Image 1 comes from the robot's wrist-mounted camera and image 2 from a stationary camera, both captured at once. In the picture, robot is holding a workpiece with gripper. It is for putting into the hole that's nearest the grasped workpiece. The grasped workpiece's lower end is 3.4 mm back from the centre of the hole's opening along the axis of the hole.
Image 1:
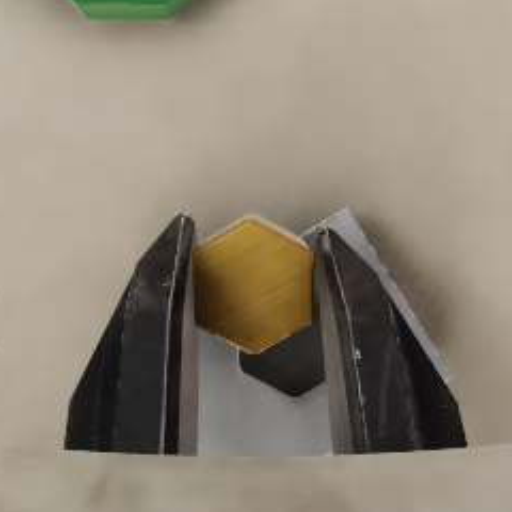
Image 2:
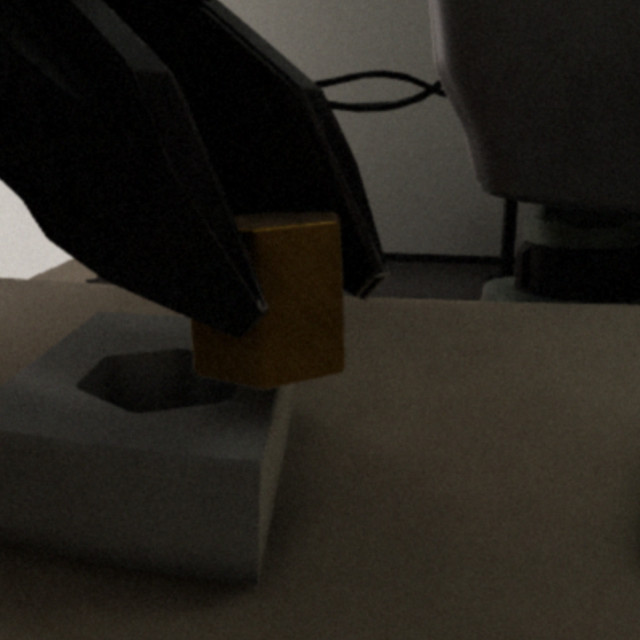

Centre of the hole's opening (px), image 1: x=295, y=344
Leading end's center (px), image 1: x=252, y=272
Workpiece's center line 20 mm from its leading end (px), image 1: x=251, y=287
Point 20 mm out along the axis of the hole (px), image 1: x=301, y=359
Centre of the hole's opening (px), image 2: x=161, y=377
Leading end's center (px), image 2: x=272, y=363
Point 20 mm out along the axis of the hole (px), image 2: x=157, y=241
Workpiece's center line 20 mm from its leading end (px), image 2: x=264, y=218
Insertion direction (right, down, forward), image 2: [0.00, 0.98, 0.18]
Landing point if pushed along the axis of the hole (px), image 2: x=272, y=385
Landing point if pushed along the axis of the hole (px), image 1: x=253, y=272
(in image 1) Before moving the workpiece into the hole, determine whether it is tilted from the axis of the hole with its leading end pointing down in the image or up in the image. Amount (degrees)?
Up, 5°
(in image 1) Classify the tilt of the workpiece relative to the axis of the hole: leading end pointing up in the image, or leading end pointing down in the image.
Up
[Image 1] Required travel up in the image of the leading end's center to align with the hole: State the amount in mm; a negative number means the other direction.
-14
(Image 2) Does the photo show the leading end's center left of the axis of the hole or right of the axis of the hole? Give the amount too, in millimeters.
Right, 16 mm
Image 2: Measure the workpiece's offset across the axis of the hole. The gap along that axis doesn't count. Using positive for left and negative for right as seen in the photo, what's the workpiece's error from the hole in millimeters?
-16 mm
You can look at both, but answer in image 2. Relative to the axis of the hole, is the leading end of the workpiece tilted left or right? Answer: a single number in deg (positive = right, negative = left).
4
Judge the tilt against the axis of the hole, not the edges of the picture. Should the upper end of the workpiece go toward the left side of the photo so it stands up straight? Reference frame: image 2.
No
